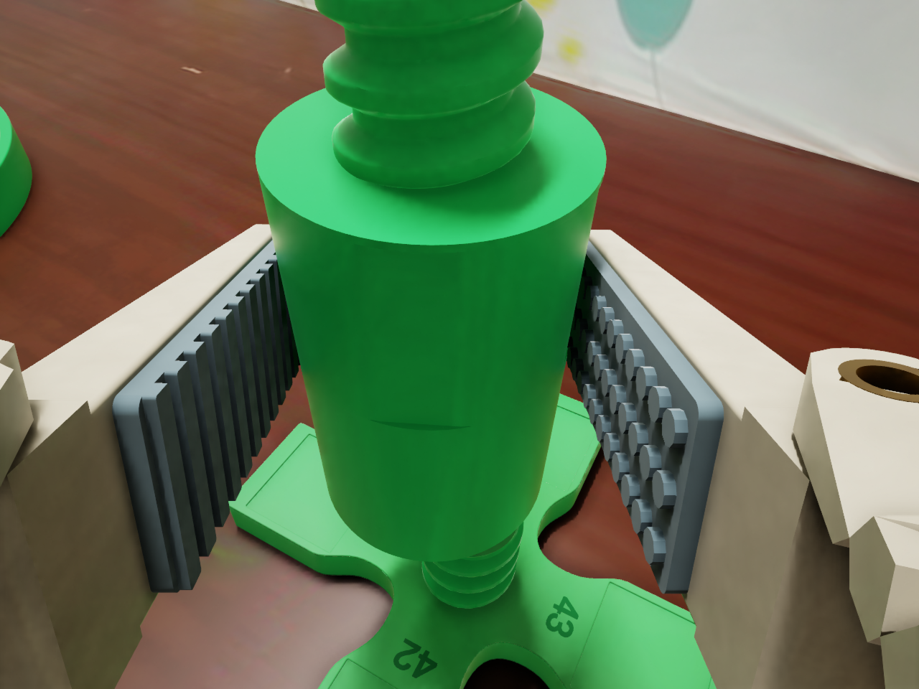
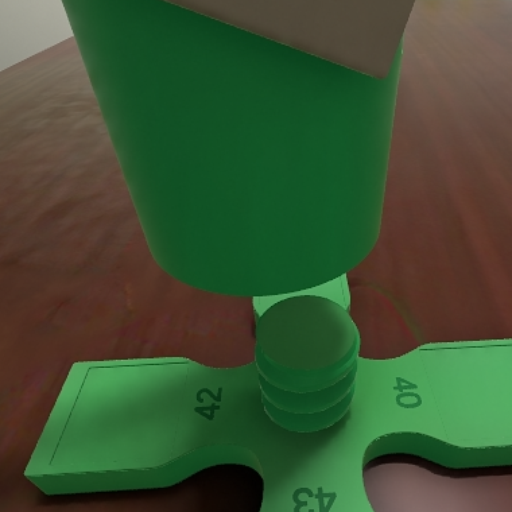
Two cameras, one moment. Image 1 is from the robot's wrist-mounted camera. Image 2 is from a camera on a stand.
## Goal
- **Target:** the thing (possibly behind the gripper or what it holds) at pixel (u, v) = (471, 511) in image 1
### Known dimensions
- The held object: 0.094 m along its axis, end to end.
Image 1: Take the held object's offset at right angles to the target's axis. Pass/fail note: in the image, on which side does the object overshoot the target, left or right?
Left
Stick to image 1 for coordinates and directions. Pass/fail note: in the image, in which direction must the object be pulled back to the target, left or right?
Right
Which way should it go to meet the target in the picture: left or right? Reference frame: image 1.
Right
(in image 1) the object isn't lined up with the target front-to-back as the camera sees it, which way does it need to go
back, away from the camera
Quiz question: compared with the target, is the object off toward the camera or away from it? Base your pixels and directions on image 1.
Toward it
